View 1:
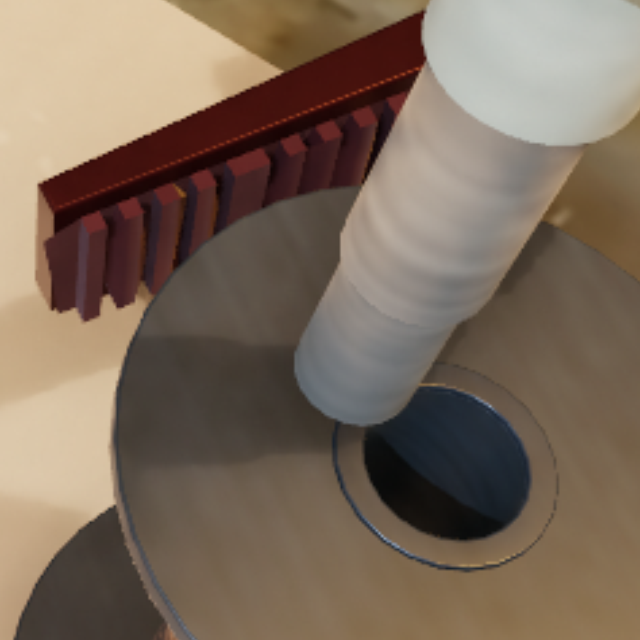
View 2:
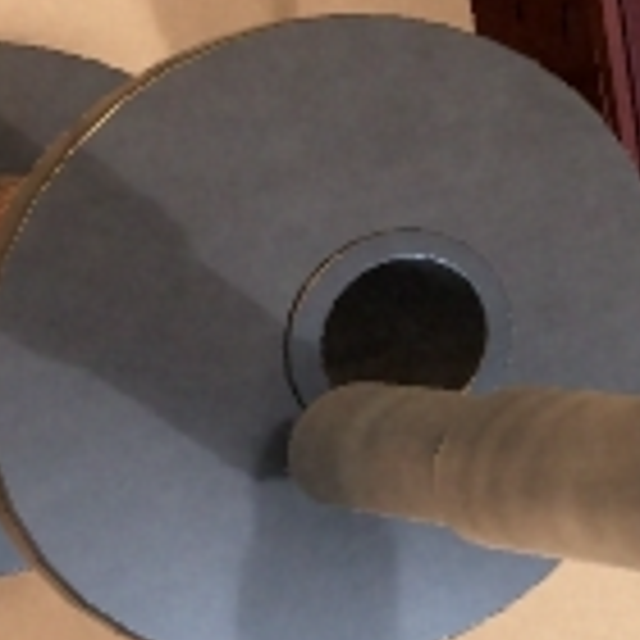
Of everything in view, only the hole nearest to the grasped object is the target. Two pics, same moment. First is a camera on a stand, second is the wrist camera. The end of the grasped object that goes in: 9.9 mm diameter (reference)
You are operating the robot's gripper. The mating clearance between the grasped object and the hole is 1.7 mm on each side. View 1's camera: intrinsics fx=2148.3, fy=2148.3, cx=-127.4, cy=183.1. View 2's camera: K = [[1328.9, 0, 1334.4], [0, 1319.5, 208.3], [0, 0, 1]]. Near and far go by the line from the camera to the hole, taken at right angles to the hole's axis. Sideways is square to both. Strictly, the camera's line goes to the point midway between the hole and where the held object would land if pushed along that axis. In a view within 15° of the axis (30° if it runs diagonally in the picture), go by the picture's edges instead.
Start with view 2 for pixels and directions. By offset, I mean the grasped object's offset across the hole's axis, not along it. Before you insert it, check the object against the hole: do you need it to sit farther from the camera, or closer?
Farther
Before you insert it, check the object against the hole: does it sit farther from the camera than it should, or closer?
Closer
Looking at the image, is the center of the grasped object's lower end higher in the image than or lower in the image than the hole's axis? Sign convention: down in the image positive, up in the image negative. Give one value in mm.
9.0
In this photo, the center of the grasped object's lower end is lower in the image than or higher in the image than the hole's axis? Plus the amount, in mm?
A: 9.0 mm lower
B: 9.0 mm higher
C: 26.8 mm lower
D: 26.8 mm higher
A
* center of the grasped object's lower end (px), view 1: (350, 377)
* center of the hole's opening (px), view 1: (446, 461)
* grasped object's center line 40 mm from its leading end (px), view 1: (510, 95)
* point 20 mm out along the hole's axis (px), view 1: (530, 346)
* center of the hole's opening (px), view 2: (409, 338)
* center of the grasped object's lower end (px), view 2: (349, 443)
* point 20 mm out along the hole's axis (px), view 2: (577, 350)
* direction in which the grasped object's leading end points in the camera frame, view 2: [-0.92, -0.02, 0.38]
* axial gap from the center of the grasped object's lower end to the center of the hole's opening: 2.9 mm
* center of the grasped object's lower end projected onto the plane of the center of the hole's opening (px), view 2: (325, 440)
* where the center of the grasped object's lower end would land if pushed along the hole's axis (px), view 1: (340, 393)
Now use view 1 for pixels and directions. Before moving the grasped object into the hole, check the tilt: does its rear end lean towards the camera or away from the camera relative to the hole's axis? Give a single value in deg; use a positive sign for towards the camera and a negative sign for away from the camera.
0
